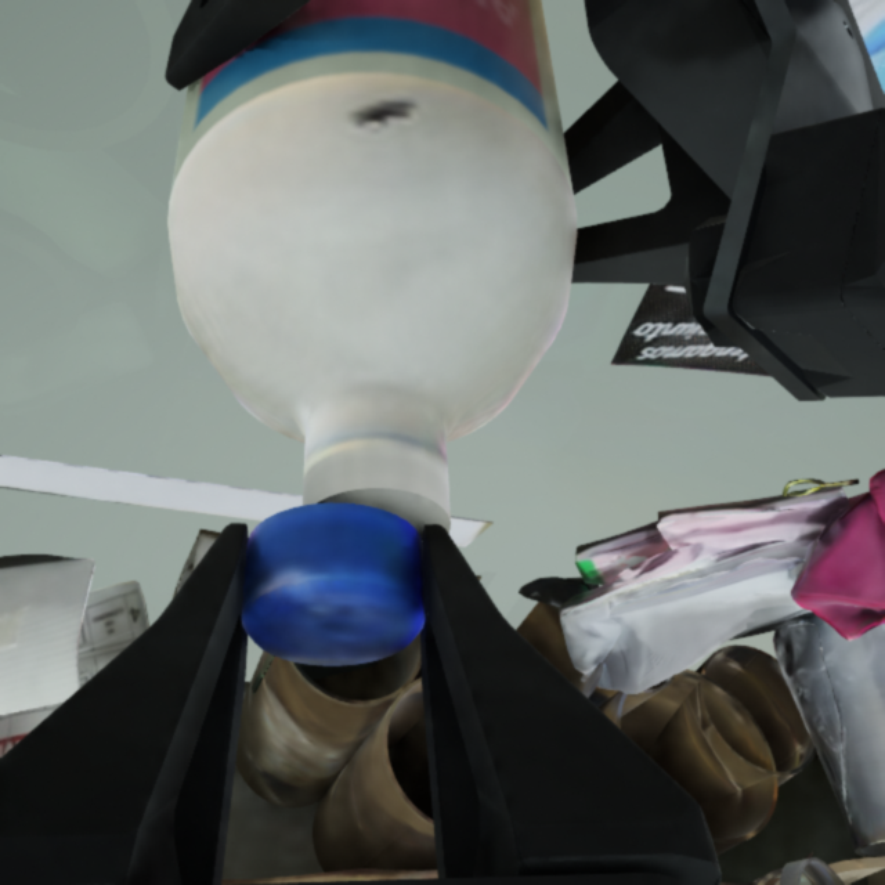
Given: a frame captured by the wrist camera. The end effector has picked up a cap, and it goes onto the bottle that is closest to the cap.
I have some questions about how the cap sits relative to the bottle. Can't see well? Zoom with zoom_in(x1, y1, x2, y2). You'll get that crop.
zoom_in(190, 380, 540, 730)
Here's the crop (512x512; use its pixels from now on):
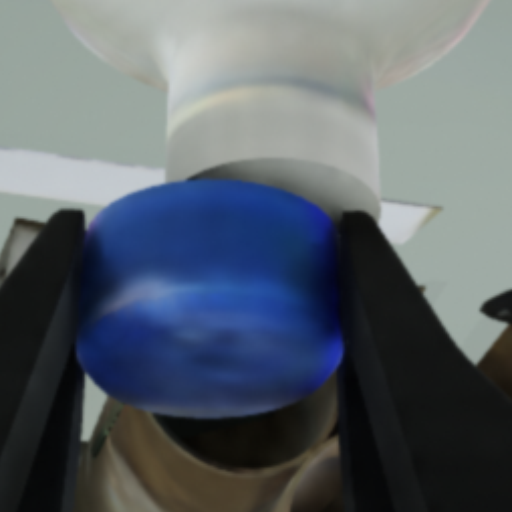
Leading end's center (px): (213, 245)
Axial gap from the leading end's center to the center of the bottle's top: 2 mm
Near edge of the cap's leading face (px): (211, 178)
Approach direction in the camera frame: [-0.04, -0.82, 0.57]
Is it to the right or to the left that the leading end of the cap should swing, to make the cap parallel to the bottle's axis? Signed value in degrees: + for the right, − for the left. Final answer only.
0
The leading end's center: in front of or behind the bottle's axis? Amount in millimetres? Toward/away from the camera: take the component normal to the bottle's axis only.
3 mm behind
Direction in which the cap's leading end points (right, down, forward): [-0.04, -0.82, 0.57]
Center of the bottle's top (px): (272, 215)
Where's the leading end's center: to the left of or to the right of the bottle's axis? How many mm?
7 mm left
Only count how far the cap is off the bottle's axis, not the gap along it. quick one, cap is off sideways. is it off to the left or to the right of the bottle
to the left
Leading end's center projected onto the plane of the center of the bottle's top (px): (213, 228)
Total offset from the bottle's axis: 7 mm
